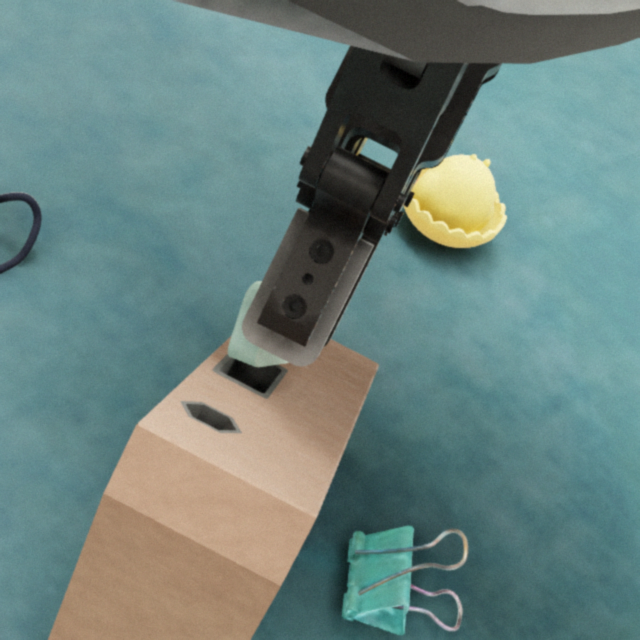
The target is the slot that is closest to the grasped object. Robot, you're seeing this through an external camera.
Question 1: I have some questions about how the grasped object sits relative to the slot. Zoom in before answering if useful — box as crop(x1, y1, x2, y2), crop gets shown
crop(170, 320, 290, 440)
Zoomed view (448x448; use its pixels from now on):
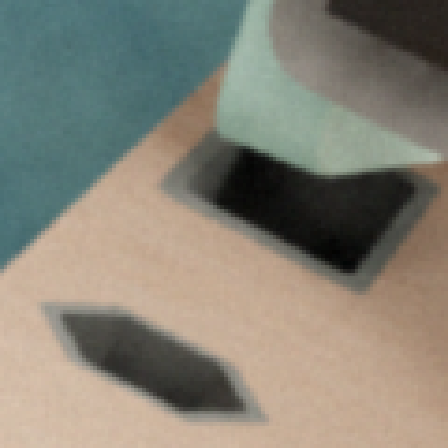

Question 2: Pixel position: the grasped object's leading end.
(333, 146)

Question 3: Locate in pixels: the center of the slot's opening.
(305, 187)

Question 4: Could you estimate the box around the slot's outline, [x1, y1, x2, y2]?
[181, 105, 419, 276]

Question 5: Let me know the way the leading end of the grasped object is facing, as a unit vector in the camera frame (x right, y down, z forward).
[-0.30, 0.95, 0.14]

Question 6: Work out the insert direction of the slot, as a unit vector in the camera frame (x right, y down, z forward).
[-0.44, 0.87, 0.21]

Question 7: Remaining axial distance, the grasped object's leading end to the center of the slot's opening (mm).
3.8 mm

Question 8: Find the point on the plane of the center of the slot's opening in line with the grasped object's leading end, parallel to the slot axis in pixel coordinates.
(311, 190)

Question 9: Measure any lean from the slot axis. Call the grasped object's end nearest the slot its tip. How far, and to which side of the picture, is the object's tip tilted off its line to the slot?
9° to the right

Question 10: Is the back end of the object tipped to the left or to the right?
left

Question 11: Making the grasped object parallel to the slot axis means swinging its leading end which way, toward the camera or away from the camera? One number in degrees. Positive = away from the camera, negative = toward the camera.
+4

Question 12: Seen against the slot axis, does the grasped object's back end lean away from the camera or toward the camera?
away

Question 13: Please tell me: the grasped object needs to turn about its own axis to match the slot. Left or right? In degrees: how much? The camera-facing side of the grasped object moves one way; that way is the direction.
right, 16°

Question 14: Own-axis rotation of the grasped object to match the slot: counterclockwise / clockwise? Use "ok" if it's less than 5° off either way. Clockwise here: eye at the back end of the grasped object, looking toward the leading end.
counterclockwise

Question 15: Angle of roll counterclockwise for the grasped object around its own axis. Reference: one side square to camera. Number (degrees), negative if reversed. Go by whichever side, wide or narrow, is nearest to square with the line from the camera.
-22

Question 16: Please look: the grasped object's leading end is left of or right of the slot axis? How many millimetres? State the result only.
right, 0.5 mm
